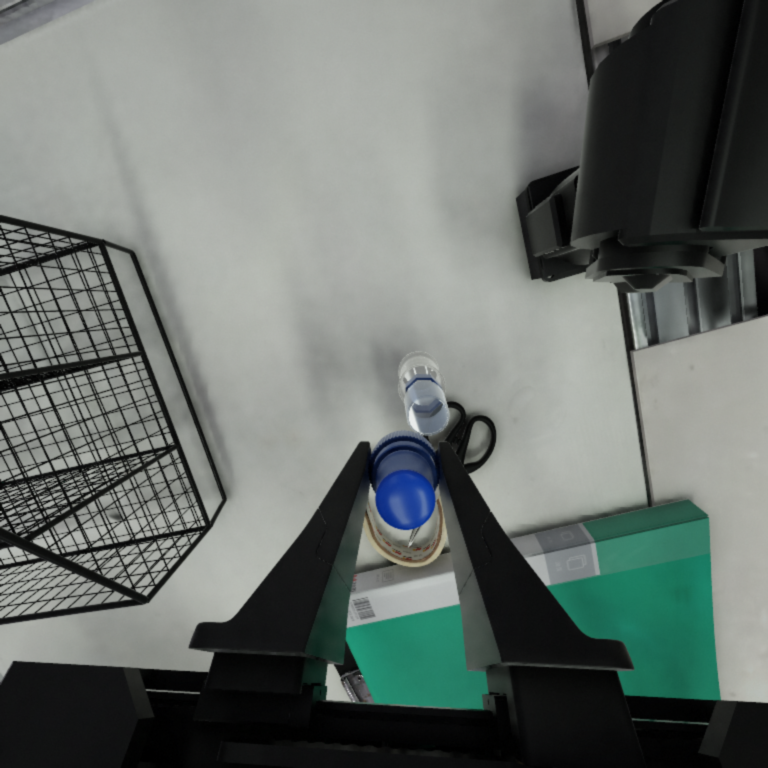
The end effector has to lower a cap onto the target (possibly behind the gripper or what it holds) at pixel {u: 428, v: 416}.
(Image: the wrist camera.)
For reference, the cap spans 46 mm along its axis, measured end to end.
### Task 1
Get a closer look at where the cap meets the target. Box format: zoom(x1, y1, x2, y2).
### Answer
zoom(290, 370, 520, 600)
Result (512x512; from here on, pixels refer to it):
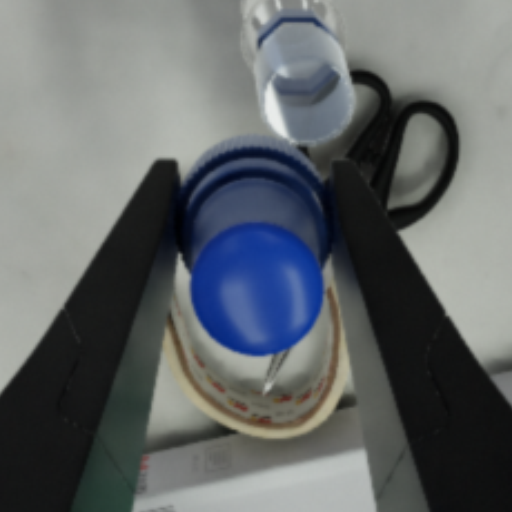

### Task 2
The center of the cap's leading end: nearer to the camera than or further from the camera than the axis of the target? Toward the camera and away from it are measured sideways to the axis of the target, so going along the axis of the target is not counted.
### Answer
further

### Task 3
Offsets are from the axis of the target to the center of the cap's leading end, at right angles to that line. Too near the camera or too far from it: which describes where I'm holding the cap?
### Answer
Too far from it.

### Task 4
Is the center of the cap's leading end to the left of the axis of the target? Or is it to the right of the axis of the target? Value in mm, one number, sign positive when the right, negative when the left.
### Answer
-13

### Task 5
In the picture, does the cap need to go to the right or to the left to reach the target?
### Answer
It needs to go to the right.

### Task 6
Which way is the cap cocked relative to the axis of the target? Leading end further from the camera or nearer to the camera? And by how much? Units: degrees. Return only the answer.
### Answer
12 degrees further

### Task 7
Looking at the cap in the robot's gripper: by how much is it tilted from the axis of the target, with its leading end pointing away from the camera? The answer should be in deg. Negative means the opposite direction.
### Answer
12

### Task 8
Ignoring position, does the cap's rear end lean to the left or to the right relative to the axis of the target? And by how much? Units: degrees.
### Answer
2 degrees right

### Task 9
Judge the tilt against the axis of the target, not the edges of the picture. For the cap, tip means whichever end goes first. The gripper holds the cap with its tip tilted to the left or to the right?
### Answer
The tip is tilted to the left.
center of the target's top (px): (307,103)
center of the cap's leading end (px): (253,208)
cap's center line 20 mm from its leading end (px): (254,237)
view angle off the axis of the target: 19 degrees
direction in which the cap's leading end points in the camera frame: [0.05, -0.01, 1.00]
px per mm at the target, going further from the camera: 4.4
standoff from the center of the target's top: 25 mm
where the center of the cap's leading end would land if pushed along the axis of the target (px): (253,157)
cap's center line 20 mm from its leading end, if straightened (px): (253,263)
